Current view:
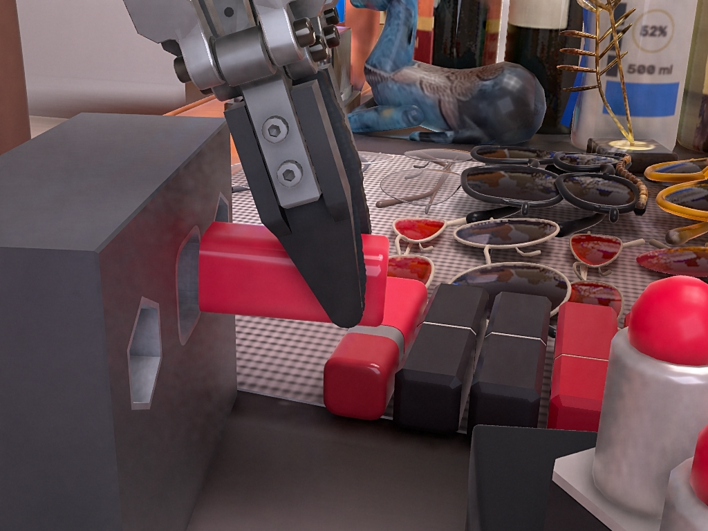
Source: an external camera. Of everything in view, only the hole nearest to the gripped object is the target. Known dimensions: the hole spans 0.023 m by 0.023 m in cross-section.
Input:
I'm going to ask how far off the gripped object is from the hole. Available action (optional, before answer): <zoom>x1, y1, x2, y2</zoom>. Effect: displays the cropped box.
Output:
<zoom>140, 100, 520, 480</zoom>
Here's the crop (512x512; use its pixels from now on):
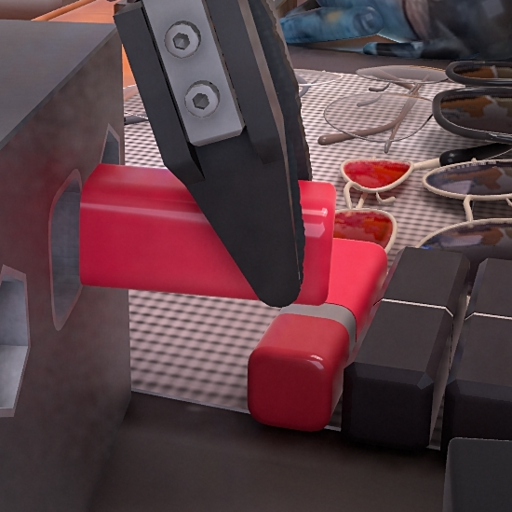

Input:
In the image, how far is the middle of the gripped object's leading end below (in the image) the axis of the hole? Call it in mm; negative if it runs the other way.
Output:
-5

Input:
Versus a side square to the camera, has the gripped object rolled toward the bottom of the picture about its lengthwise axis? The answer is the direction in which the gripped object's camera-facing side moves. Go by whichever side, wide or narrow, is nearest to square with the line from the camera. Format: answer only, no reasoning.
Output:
Yes

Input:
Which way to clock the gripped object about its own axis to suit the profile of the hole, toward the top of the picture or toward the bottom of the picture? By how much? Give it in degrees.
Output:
Down, 2°

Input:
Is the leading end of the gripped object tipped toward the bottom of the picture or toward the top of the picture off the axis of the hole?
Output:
Up

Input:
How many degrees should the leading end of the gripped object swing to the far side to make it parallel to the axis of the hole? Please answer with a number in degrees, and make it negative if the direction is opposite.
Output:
1

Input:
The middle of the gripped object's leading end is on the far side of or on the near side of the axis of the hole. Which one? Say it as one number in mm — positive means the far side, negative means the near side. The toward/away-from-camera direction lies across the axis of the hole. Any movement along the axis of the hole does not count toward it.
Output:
7

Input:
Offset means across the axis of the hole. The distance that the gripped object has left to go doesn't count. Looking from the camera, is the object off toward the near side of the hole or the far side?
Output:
Far side

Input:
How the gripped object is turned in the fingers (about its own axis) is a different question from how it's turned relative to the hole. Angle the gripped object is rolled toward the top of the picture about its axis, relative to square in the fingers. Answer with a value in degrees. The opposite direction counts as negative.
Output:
1

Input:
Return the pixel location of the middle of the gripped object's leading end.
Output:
(92, 223)

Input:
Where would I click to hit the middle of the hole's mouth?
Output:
(67, 248)

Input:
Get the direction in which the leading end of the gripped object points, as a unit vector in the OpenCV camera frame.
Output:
[-1.00, -0.09, 0.04]

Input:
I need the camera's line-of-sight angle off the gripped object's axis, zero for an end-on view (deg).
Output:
78°

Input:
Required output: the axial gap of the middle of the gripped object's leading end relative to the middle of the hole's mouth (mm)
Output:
3 mm

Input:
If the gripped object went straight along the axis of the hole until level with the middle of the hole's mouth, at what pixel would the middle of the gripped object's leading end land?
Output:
(78, 222)
